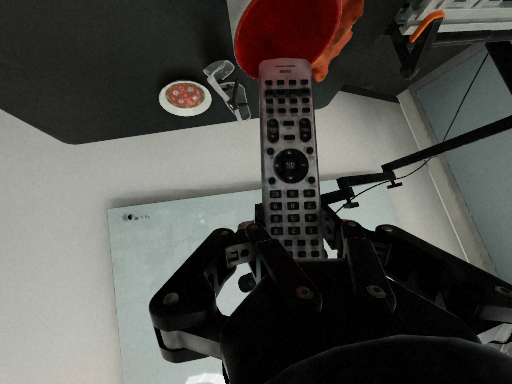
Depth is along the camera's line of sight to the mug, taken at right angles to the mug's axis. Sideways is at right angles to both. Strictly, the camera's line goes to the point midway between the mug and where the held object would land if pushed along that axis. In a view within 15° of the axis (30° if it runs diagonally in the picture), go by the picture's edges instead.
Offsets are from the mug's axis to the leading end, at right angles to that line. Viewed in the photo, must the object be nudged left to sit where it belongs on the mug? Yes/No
No
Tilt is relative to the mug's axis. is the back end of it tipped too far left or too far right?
left
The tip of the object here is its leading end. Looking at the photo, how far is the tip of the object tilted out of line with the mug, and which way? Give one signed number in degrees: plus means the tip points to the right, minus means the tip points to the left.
12.0°
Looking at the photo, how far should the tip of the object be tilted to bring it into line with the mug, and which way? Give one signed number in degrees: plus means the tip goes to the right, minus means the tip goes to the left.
-12.0°
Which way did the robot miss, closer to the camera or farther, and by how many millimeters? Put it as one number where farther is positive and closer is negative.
+16.9 mm
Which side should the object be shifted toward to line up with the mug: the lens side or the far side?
the lens side
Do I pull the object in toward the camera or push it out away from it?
Pull it in toward the camera, 16.9 mm.
